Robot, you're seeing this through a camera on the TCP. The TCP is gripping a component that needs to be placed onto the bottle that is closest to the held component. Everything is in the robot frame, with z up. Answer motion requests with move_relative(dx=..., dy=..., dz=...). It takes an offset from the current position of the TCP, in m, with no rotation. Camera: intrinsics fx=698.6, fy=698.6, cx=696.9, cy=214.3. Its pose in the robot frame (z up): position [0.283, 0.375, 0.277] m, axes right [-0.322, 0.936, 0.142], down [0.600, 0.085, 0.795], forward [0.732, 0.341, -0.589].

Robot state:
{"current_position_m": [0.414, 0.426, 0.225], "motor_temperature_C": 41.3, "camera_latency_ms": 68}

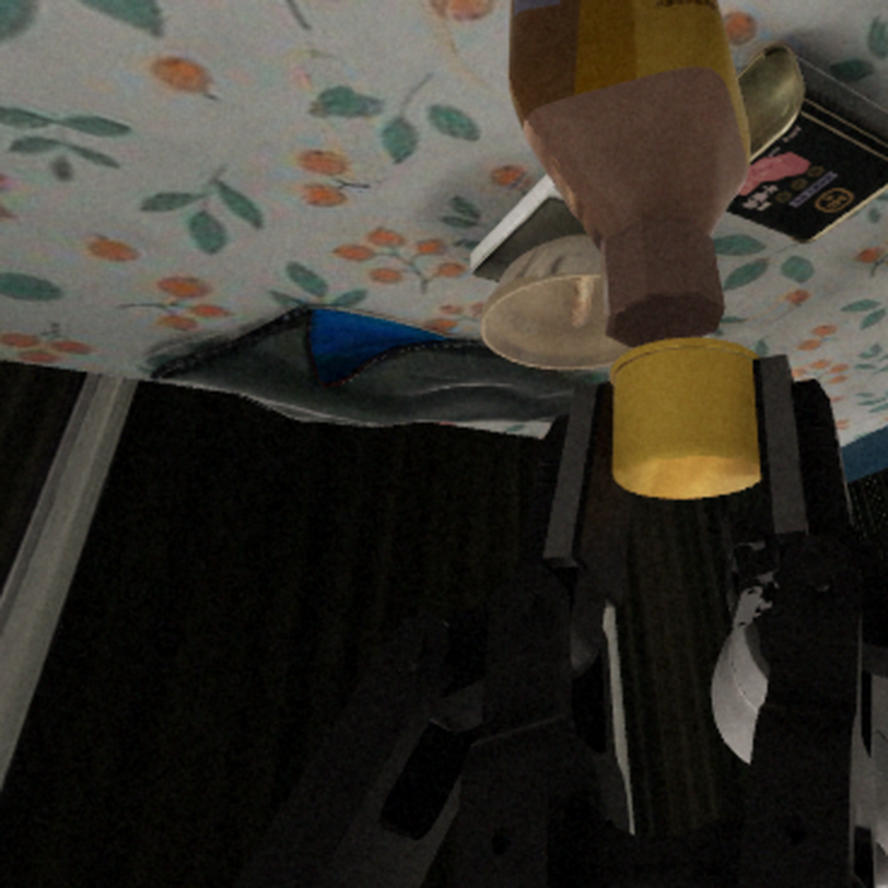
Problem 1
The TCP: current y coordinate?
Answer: 0.426
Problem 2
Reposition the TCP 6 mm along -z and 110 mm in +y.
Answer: move_relative(dx=0.000, dy=0.110, dz=-0.006)
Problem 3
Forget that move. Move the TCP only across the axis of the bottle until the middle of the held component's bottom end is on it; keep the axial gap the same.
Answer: move_relative(dx=-0.002, dy=-0.004, dz=0.000)
